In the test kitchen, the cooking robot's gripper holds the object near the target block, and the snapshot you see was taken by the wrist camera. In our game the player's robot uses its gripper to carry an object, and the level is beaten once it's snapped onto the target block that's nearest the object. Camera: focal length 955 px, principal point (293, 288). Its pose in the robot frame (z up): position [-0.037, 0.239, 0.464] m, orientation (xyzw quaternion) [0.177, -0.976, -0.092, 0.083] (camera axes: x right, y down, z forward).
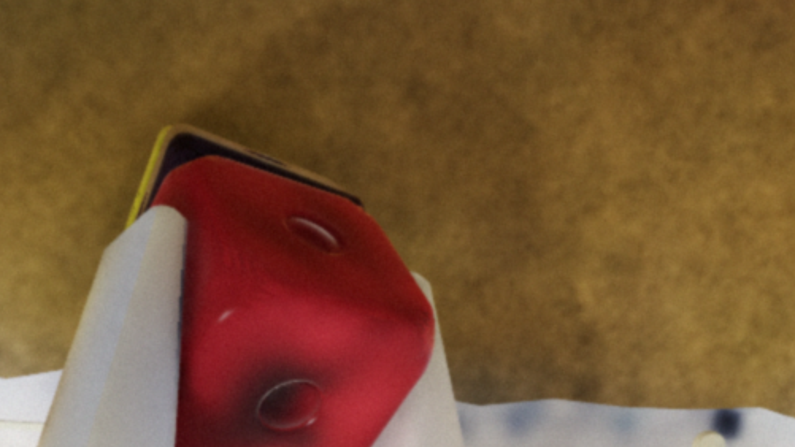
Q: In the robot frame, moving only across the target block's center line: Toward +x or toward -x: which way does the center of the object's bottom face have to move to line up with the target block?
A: -x
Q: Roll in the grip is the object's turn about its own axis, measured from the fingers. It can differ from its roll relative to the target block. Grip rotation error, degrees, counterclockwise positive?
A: -2°
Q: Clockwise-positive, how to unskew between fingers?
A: -2°
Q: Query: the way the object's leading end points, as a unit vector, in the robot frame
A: [0.31, -0.33, -0.89]
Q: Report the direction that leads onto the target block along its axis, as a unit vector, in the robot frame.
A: [0.00, 0.00, -1.00]
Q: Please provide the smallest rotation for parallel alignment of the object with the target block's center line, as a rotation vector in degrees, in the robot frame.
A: [20, 18, 0]
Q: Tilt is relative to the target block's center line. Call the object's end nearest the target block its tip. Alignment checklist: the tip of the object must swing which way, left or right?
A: right
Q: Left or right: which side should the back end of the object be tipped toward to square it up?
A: Left
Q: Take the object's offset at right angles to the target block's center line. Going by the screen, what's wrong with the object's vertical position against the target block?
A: It's high
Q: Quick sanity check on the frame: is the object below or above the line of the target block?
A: Above
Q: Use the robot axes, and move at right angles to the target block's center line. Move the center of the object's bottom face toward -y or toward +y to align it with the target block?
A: +y
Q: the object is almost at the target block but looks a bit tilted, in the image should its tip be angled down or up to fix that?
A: its tip should be angled down.
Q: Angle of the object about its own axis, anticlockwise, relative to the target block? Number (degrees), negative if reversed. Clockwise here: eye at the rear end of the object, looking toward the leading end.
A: -2
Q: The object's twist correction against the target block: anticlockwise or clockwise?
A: The twist correction is anticlockwise.
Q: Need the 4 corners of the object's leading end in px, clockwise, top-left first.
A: (179, 138), (369, 201), (274, 357), (92, 317)
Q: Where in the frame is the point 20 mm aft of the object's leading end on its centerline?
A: (265, 342)
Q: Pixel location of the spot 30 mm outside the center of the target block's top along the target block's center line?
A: (255, 308)
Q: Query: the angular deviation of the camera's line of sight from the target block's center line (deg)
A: 12°
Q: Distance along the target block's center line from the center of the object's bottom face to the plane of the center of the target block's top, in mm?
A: Unclear when looking along the axis: about 0 to 16 mm. A look from the side would settle it.
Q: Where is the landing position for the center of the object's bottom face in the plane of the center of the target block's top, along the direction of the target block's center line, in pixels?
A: (226, 246)
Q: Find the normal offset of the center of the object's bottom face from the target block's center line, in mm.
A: 4.1 mm
